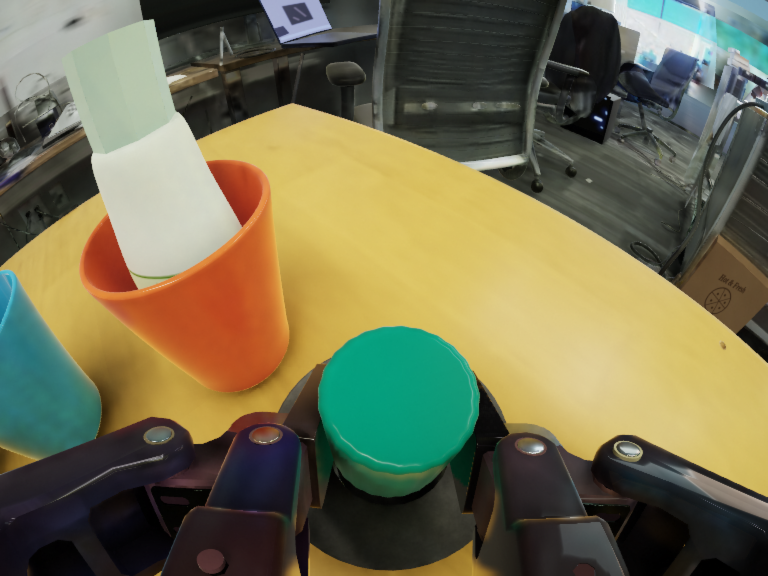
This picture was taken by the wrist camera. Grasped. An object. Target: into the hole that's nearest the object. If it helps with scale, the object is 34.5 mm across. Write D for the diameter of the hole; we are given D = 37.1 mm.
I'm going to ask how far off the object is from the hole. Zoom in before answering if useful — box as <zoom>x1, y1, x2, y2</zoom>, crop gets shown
<zoom>270, 330, 500, 560</zoom>
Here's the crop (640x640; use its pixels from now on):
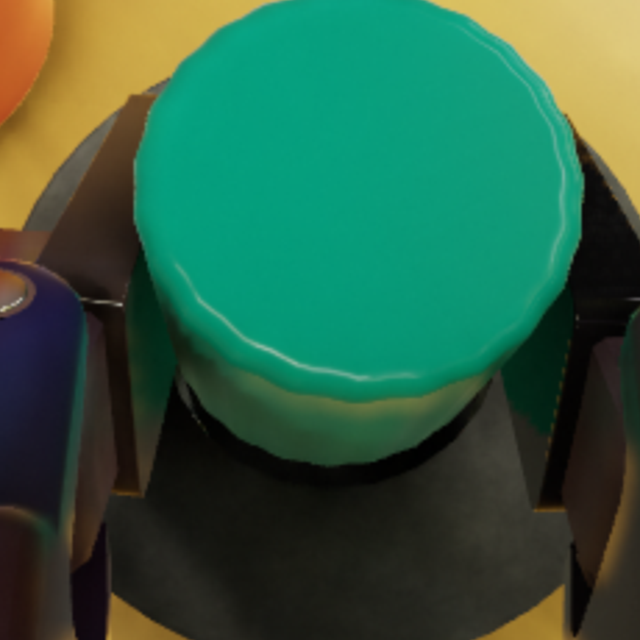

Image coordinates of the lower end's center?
x=332, y=310

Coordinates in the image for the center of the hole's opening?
x=333, y=324

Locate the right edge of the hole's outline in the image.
x=501, y=321

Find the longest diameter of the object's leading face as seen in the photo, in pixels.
322 px

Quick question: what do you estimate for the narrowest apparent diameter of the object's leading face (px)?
299 px

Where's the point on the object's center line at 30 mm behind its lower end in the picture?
x=355, y=209

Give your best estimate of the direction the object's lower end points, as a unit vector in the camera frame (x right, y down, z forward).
[-0.04, 0.66, 0.75]

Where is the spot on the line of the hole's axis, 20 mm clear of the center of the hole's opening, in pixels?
x=334, y=269

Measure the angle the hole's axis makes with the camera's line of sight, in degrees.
15.0 degrees

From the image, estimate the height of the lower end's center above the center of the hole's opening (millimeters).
5 mm

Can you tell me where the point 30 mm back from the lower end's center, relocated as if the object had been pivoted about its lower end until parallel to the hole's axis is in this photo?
x=332, y=207

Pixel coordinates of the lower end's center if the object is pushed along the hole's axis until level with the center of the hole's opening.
x=332, y=321

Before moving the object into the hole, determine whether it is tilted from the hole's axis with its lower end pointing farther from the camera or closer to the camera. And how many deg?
Farther, 0.4 degrees

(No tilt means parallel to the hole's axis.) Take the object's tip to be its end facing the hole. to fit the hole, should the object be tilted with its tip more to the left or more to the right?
right

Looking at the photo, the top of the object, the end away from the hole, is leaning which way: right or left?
right

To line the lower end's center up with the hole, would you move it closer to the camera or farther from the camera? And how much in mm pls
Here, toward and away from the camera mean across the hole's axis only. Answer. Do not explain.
0 mm

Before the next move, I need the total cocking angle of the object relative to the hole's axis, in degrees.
3.3 degrees
